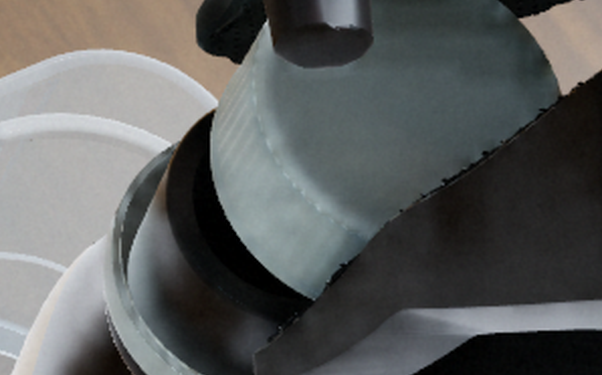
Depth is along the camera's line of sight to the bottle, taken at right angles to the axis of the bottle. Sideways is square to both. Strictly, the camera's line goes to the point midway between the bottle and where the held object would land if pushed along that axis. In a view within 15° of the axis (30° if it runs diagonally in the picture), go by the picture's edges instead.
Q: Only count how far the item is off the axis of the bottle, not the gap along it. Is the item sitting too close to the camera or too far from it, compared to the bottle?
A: Too far
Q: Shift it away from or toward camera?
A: Toward
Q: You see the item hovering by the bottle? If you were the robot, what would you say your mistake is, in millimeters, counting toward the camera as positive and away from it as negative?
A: -2.6 mm
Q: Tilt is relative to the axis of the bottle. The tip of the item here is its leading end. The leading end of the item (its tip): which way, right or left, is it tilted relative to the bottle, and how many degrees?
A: Left, 2°
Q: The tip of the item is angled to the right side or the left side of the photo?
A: It is angled to the left side.
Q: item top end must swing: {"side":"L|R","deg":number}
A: {"side":"L","deg":2}
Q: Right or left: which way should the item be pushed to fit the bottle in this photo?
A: It should be pushed to the left.
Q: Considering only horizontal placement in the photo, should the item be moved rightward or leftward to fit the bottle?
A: It should be moved leftward.
